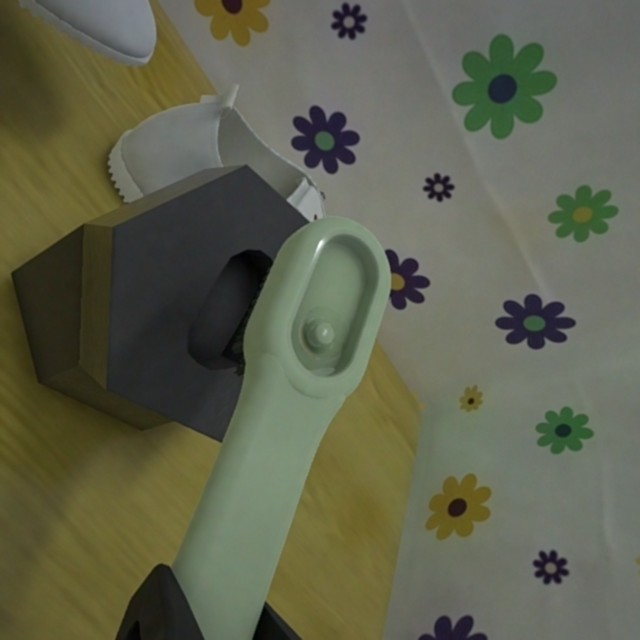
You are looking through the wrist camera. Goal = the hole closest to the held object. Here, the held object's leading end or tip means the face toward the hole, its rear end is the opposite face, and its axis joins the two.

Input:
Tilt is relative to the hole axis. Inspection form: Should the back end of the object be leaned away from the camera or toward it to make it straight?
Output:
The back end should be leaned 11.0° away from the camera.
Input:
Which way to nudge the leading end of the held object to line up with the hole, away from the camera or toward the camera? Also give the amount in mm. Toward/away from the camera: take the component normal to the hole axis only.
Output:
away, 3 mm
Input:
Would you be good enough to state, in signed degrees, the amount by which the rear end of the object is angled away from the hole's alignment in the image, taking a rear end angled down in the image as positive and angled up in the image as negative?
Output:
-18.9°
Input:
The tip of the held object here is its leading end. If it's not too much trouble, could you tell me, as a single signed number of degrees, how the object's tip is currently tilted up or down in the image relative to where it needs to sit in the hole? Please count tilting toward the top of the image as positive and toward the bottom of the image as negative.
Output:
-18.9°
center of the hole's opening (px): (236, 310)
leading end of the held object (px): (279, 326)
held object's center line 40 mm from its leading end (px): (336, 303)
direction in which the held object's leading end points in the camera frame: [-0.53, 0.19, 0.83]
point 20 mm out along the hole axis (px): (259, 317)
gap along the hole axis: 40 mm
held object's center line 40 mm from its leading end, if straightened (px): (345, 348)
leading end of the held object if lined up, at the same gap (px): (285, 326)
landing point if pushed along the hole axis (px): (230, 309)
